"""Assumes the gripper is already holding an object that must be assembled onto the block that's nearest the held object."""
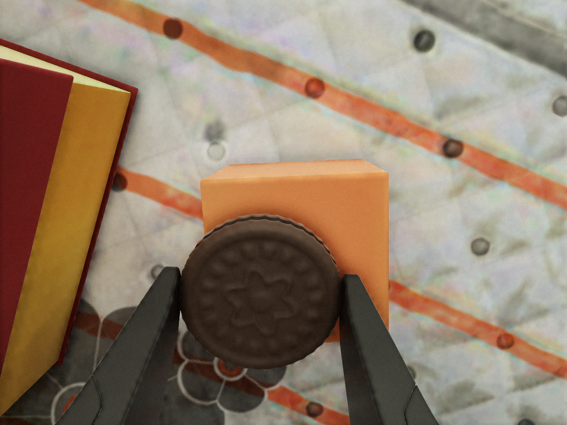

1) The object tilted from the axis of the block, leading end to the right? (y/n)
no
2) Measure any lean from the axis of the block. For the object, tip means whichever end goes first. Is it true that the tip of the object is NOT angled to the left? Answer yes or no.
no
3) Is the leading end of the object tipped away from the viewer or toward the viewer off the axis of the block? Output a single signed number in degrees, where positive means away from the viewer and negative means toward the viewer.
-5.2
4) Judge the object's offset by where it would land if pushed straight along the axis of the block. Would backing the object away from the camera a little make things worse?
Yes
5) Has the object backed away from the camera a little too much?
Yes
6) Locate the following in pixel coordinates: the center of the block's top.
x=297, y=263
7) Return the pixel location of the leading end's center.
x=261, y=286
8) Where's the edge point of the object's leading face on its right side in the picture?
x=338, y=294
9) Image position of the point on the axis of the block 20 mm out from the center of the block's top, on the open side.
x=296, y=286
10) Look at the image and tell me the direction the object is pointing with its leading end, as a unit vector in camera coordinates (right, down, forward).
[-0.02, -0.29, 0.96]
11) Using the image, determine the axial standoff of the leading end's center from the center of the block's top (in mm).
7.9 mm
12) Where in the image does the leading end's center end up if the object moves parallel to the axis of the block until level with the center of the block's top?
x=263, y=277
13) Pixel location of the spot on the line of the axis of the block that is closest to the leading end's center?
x=296, y=271
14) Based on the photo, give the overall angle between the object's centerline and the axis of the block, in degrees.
6.4 deg
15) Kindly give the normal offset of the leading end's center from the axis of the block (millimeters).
11.9 mm
